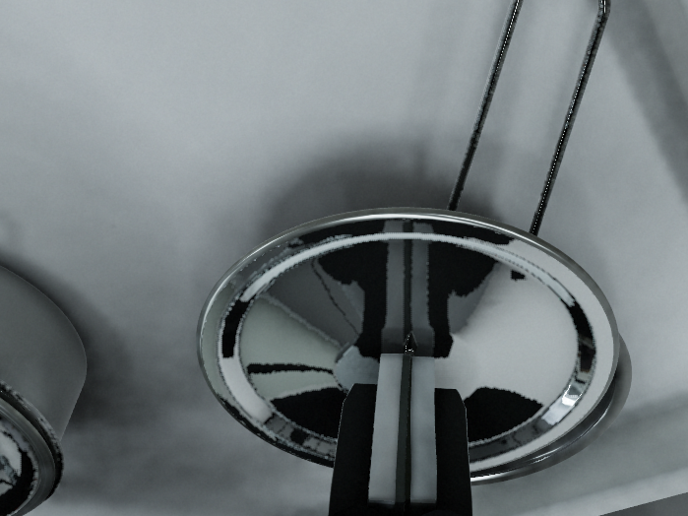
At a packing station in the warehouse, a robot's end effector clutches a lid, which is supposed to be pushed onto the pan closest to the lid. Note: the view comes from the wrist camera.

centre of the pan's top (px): (450,397)
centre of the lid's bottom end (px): (407,360)
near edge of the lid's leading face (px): (397,202)
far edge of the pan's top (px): (450,488)
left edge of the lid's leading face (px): (205,363)
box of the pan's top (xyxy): [270, 269, 632, 488]
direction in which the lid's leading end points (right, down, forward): [0.01, -0.62, 0.79]
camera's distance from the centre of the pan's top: 19.0 cm
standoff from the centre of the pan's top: 7 mm
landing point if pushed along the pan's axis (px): (407,336)
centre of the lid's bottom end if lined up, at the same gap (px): (451,421)
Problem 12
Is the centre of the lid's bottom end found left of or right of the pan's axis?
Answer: left
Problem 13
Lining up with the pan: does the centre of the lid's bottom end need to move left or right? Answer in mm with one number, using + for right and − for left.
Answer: 11
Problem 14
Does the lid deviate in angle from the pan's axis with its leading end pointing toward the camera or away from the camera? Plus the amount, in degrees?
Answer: 0°
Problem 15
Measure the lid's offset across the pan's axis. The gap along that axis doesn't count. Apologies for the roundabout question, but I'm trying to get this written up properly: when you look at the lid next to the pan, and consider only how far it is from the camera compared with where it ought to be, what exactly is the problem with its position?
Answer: It's too close to the camera
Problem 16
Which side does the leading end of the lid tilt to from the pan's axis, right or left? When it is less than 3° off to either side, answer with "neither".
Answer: neither
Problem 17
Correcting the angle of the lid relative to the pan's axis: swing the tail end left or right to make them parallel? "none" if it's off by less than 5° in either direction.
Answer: none
